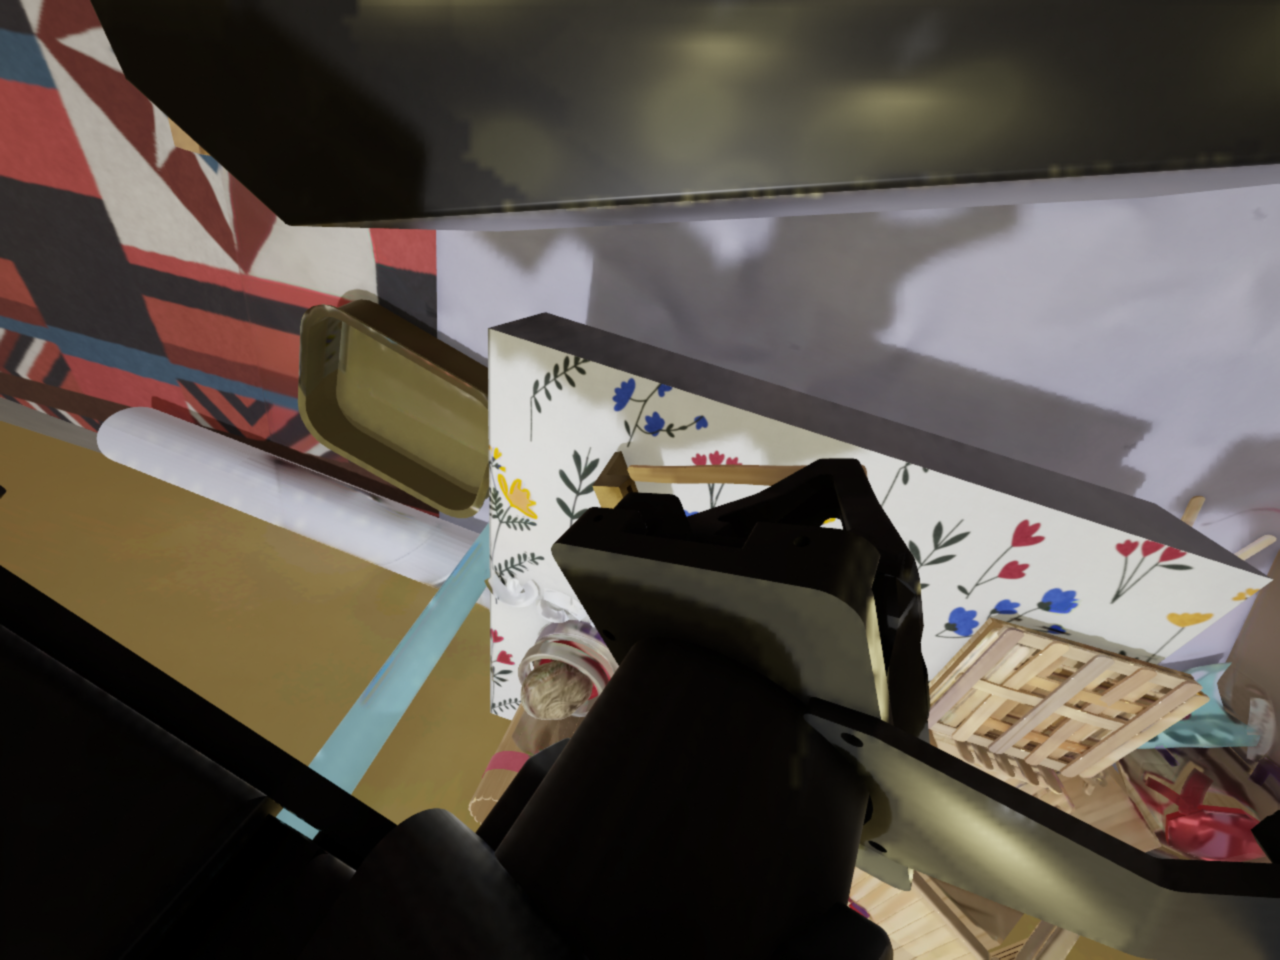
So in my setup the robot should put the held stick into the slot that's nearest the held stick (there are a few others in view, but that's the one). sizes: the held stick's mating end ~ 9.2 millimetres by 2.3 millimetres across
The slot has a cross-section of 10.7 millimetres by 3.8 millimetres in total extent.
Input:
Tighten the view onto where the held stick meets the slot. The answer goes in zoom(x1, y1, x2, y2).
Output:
zoom(550, 390, 690, 530)
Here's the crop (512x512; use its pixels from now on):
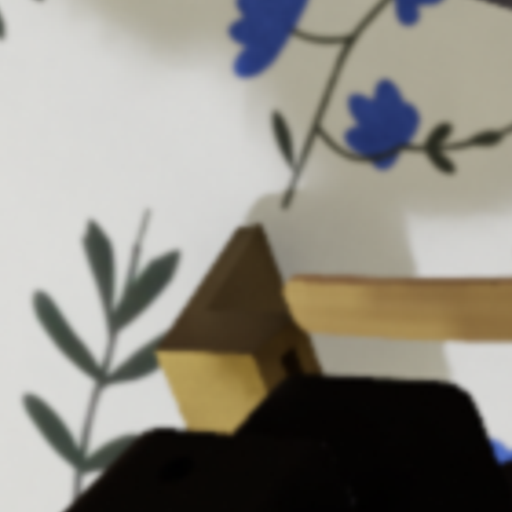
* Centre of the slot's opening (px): (297, 380)
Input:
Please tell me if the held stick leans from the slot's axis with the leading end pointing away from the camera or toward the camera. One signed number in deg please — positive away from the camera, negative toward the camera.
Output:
0
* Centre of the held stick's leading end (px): (293, 304)
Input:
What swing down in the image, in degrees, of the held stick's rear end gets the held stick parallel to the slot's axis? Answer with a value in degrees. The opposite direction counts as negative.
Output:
0
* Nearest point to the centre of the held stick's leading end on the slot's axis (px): (363, 384)
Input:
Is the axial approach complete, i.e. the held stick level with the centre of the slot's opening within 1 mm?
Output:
No
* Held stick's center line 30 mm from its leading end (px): (464, 306)
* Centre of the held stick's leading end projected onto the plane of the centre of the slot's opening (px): (226, 303)
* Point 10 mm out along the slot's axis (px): (346, 383)
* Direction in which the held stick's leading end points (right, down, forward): [-0.77, -0.02, 0.64]
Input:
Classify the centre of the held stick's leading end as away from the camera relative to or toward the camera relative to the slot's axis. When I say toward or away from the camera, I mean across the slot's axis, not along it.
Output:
Toward
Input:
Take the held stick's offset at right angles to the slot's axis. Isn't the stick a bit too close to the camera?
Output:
Yes
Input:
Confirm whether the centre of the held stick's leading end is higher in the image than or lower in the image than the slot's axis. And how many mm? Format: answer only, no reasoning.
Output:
Higher, 11 mm
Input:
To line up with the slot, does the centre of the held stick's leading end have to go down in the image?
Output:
Yes
